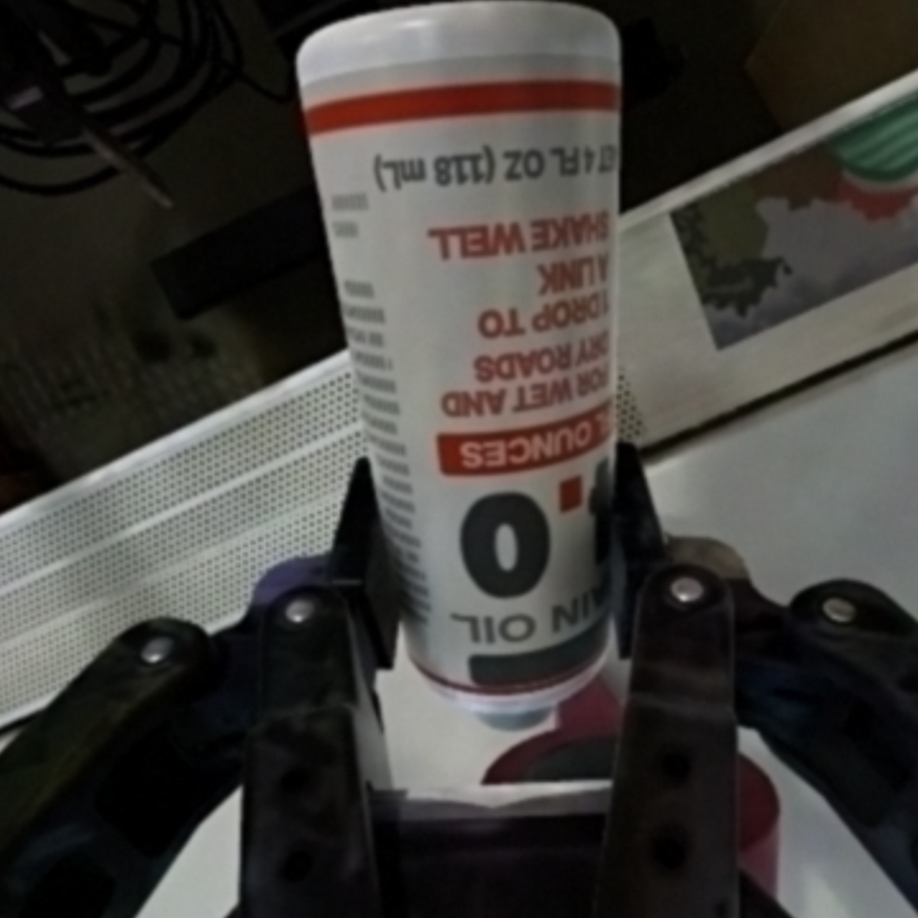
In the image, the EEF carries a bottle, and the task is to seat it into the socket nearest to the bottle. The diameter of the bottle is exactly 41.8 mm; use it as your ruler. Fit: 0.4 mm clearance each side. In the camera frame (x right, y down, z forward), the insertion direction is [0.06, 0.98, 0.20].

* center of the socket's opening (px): (623, 782)
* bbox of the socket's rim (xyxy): [531, 740, 719, 837]
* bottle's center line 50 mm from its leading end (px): (496, 491)
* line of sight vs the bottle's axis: 48°
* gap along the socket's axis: 22.9 mm
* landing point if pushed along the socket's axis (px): (519, 795)
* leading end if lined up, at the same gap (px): (620, 688)
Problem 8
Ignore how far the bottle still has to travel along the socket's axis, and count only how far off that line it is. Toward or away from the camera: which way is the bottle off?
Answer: Toward the camera
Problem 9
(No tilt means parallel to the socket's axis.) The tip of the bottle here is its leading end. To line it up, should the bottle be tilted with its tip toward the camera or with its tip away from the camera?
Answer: Tilt it 20° with its tip toward the camera.
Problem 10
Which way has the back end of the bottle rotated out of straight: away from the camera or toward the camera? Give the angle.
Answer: Toward the camera, 20°
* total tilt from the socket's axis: 20°
